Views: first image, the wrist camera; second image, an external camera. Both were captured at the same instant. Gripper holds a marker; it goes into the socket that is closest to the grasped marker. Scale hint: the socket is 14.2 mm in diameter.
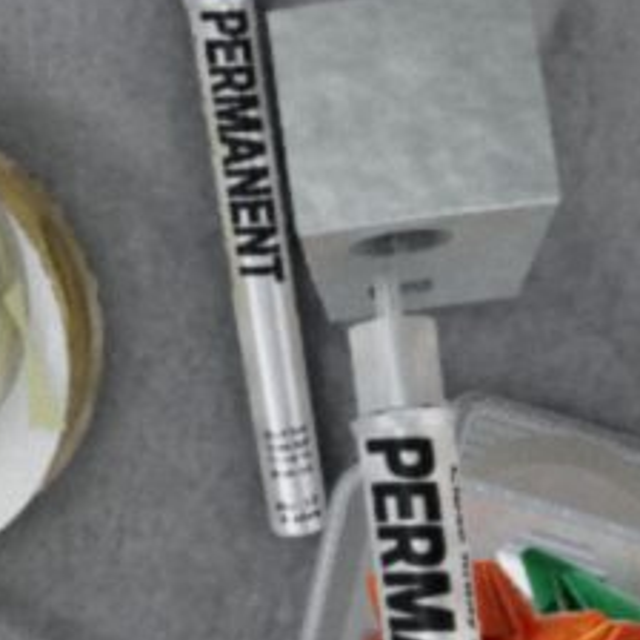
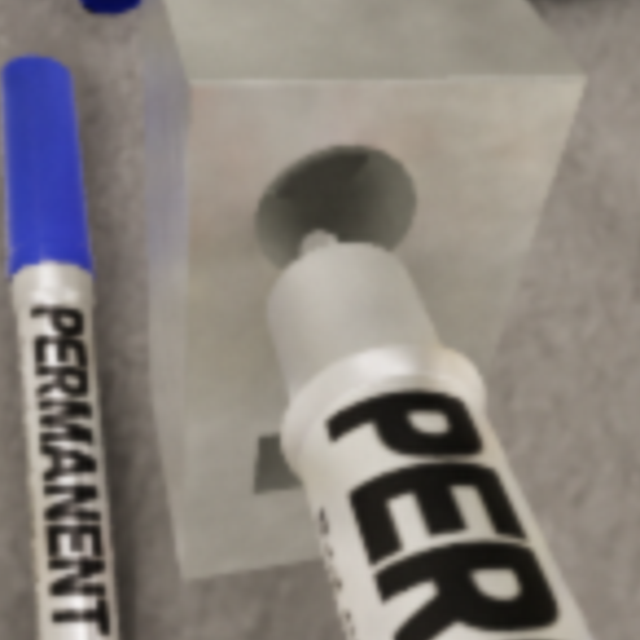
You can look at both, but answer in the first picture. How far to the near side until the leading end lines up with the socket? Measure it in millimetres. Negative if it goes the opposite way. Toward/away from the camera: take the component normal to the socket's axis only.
-0.2
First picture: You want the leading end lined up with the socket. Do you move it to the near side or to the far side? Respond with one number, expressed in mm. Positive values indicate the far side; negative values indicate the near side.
0.2
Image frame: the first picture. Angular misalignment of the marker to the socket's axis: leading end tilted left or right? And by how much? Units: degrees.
1° right
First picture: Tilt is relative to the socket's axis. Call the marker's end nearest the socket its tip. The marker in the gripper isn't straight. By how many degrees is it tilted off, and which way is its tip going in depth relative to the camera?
3°, tip away from the camera
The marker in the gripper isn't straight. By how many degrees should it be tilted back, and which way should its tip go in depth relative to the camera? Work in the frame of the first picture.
3°, tip toward the camera
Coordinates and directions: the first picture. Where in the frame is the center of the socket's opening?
[400, 243]
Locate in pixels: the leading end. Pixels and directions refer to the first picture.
[384, 266]
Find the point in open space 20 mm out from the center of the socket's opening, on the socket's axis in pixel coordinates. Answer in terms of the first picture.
[421, 387]
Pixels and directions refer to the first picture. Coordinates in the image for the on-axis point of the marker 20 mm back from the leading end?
[402, 410]
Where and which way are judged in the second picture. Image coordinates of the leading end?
[316, 238]
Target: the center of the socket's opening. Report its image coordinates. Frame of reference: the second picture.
[337, 216]
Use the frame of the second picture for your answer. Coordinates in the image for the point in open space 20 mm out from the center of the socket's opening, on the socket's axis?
[405, 388]
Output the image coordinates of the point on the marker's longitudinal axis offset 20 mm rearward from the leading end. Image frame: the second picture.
[380, 411]
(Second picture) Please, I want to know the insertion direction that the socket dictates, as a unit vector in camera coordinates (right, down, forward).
[-0.28, -0.72, 0.64]
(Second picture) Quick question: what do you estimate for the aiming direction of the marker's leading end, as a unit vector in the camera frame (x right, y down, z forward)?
[-0.27, -0.68, 0.69]
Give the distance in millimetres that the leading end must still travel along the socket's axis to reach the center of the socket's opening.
2.9 mm
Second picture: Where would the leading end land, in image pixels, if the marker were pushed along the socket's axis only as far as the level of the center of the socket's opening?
[307, 216]
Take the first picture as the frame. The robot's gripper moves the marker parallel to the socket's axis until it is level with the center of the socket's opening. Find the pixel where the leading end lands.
[381, 245]
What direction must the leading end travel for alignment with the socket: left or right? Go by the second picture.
Right
